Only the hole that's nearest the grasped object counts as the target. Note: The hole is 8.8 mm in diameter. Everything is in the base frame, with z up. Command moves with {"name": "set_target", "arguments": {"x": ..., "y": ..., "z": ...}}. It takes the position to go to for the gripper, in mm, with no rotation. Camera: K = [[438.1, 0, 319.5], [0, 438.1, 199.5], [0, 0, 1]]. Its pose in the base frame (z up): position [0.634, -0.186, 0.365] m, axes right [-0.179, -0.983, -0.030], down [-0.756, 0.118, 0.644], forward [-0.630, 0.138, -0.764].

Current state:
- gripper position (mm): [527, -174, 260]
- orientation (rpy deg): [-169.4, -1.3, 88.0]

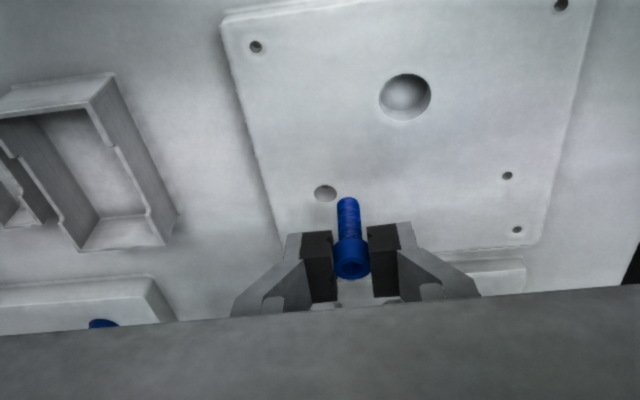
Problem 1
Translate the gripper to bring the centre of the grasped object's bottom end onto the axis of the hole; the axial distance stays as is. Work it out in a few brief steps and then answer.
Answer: Now at [527, -174, 260]
Move by [-5, 10, 0]
x: 527 - 5 = 522
y: -174 + 10 = -164
z: 260 + 0 = 260
=> {"name": "set_target", "arguments": {"x": 522, "y": -164, "z": 260}}
